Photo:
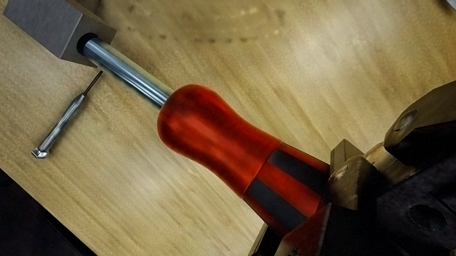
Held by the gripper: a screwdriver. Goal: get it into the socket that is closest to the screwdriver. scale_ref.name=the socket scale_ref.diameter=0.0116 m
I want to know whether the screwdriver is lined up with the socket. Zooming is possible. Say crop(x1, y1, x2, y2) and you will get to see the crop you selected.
crop(60, 0, 160, 100)
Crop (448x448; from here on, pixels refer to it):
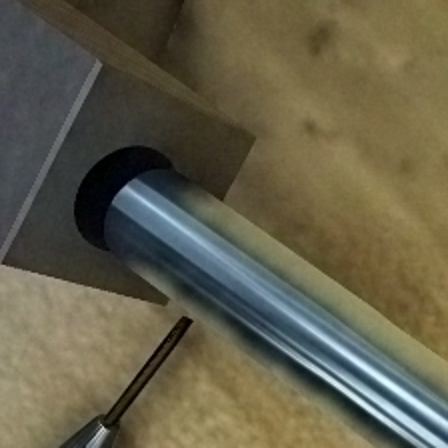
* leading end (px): [149, 216]
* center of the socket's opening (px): [128, 199]
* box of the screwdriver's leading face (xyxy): [100, 166, 195, 264]
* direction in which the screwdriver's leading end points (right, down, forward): [-0.80, -0.56, 0.23]
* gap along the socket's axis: 1.2 mm
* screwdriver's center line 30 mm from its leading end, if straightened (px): [365, 376]
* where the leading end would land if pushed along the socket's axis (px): [141, 210]
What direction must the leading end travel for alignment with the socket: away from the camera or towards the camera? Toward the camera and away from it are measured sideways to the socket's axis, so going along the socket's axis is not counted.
towards
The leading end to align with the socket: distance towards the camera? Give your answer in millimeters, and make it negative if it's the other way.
+2.2
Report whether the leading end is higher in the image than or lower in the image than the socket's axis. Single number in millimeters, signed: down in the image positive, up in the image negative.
+0.1
